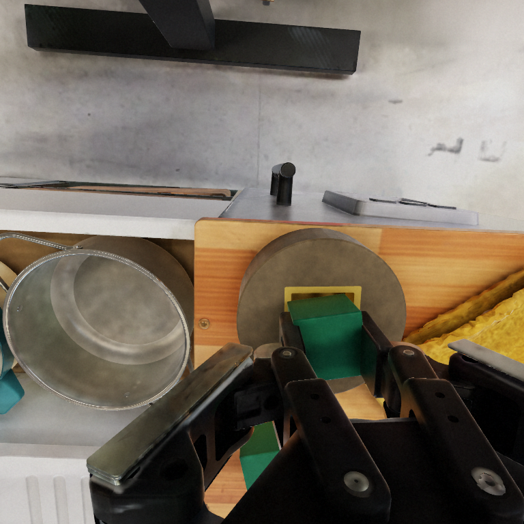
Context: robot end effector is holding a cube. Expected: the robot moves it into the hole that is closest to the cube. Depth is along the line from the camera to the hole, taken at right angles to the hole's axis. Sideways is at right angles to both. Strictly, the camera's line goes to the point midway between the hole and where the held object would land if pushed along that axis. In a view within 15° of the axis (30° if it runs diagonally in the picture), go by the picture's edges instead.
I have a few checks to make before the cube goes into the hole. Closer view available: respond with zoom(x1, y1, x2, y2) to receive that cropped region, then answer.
zoom(280, 260, 420, 400)
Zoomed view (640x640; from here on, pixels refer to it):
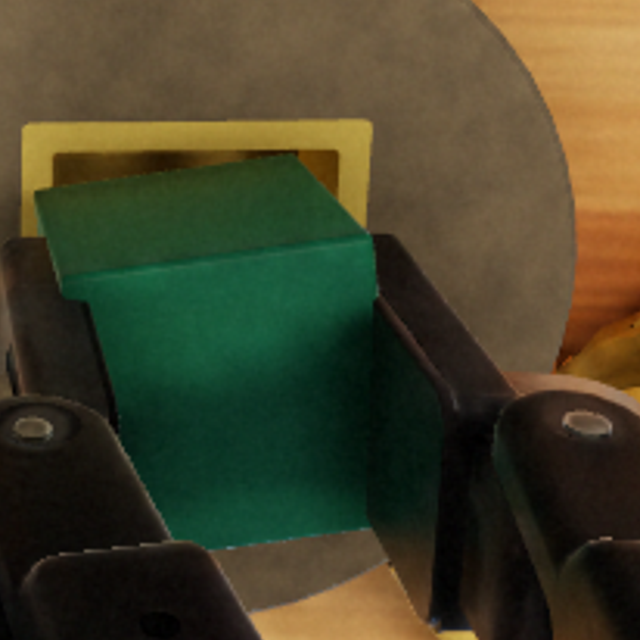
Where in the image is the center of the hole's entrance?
(191, 284)
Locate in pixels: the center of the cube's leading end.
(177, 296)
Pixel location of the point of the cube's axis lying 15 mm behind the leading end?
(204, 347)
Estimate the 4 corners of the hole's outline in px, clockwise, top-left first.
(52, 151), (340, 148), (323, 411), (47, 415)
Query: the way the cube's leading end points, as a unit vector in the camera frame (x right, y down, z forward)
[-0.02, -0.18, 0.98]
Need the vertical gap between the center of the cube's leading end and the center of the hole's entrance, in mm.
2
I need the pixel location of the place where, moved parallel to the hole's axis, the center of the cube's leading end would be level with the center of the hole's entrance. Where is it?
(175, 289)
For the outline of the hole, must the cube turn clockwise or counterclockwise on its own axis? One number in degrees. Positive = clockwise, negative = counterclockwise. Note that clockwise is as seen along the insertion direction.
+7.4
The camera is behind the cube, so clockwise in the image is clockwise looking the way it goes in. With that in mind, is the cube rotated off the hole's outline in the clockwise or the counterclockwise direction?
It's rotated off in the counterclockwise direction.
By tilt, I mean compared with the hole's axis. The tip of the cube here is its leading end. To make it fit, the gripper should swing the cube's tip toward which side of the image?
Right
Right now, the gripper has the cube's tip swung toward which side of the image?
Left
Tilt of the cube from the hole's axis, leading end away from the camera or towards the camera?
away
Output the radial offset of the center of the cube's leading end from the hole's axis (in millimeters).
2
